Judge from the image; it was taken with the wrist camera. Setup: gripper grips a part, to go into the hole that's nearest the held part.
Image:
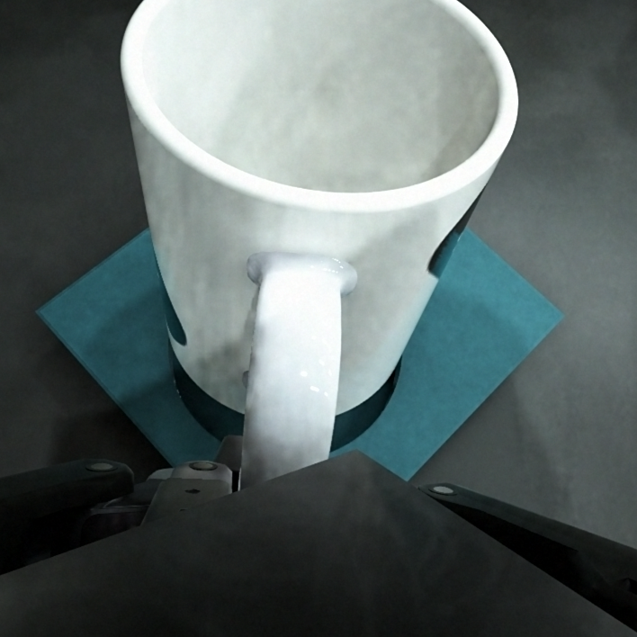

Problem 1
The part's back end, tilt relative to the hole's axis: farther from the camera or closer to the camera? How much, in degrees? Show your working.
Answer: If it were straight, the part would be seen about 21° from end-on
It's seen about 33° from end-on
Its back end leans 33 - 21 = 12° farther from the camera, so its lower end points closer to the camera
Answer: 12° farther
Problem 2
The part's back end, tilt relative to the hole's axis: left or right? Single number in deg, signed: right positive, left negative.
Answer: 1
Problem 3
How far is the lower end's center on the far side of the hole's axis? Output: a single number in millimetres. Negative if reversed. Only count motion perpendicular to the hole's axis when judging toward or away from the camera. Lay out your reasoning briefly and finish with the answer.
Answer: Lower end at (288, 313), hole at (287, 342)
Gap along the axis ≈ 11.4 mm
Pushed straight in, it lands at (287, 324)
Its miss has a component of 18.1 px farther from the camera
Scale that way ≈ 2.55 px/mm
Offset = 18.1 / 2.55 = 7.1 mm
Answer: 7.1
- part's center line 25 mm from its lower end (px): (294, 271)
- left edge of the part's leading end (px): (168, 299)
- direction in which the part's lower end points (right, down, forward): [-0.12, 0.53, 0.84]
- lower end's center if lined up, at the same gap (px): (288, 332)
